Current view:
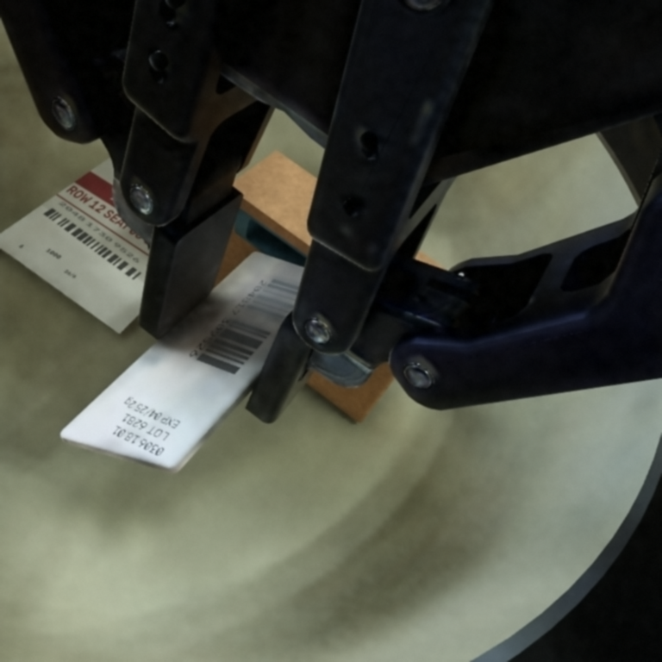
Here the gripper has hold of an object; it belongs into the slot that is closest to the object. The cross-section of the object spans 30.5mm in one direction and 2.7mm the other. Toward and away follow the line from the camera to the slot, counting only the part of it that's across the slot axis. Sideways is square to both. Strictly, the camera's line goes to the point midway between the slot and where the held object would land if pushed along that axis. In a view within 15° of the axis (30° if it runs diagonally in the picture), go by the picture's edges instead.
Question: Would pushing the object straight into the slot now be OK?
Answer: Not yet. Twist the object 24 degrees clockwise, as seen from its back end. Then slide it straight in.
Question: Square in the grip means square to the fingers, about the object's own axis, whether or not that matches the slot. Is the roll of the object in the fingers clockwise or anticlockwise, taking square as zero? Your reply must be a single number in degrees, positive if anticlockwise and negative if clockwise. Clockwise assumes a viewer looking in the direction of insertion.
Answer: 26
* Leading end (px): (298, 267)
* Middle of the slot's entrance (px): (298, 264)
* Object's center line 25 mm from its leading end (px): (242, 322)
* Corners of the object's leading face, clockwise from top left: (254, 249), (345, 279), (346, 287), (256, 257)
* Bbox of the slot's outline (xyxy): [245, 217, 355, 311]
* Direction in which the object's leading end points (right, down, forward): [0.53, -0.61, 0.59]
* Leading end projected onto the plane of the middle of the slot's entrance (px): (300, 266)
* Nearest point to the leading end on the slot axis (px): (296, 266)
